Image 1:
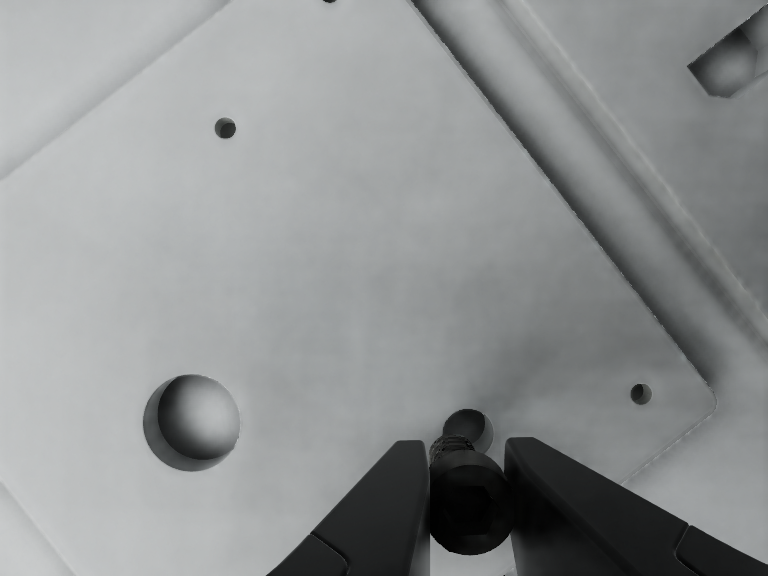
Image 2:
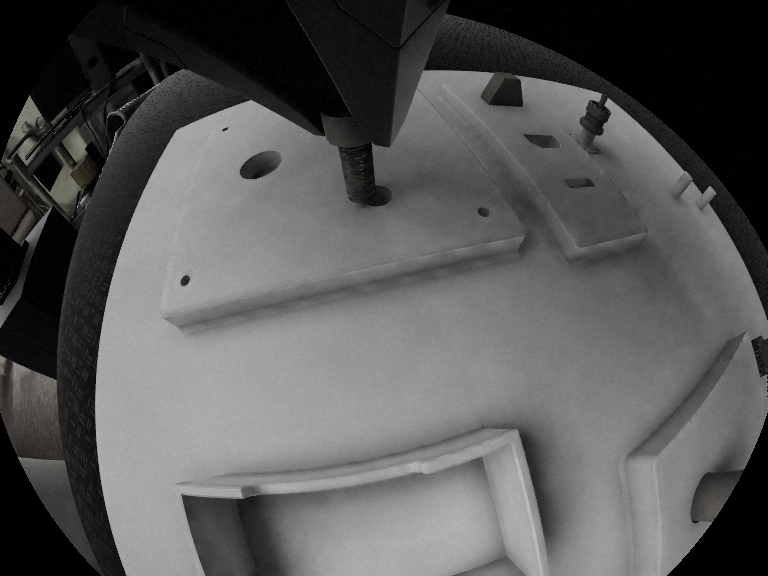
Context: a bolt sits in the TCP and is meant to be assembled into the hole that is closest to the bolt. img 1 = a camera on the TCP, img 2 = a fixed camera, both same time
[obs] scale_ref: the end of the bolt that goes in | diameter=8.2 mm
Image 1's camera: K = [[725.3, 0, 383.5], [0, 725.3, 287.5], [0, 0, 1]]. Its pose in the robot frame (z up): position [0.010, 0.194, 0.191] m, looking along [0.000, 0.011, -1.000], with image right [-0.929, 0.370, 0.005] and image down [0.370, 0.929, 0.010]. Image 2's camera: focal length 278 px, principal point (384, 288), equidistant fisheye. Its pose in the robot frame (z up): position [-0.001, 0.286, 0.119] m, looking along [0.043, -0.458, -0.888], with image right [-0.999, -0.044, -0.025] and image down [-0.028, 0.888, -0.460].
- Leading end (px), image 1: (451, 455)
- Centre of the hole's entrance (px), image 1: (468, 434)
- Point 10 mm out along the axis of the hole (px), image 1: (475, 447)
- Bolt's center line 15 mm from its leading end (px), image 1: (460, 481)
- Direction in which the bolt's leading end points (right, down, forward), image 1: [0.00, -0.03, 1.00]
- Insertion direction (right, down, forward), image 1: [0.00, -0.01, 1.00]
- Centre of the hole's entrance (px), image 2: (377, 195)
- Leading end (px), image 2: (361, 193)
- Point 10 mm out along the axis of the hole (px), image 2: (375, 169)
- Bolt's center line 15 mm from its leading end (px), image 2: (355, 150)
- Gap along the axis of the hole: 2.6 mm
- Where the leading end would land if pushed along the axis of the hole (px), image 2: (362, 199)
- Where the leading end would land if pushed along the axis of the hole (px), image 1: (450, 452)
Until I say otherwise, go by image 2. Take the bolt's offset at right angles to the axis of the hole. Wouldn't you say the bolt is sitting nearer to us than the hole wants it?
Yes
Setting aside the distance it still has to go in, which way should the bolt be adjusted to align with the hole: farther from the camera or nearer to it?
Farther
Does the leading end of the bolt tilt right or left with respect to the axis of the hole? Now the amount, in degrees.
1 degree right
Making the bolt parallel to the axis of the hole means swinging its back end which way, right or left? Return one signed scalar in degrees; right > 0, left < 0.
1
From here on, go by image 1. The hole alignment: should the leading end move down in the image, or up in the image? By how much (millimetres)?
3.2 mm up
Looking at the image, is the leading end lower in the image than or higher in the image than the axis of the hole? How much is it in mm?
3.2 mm lower
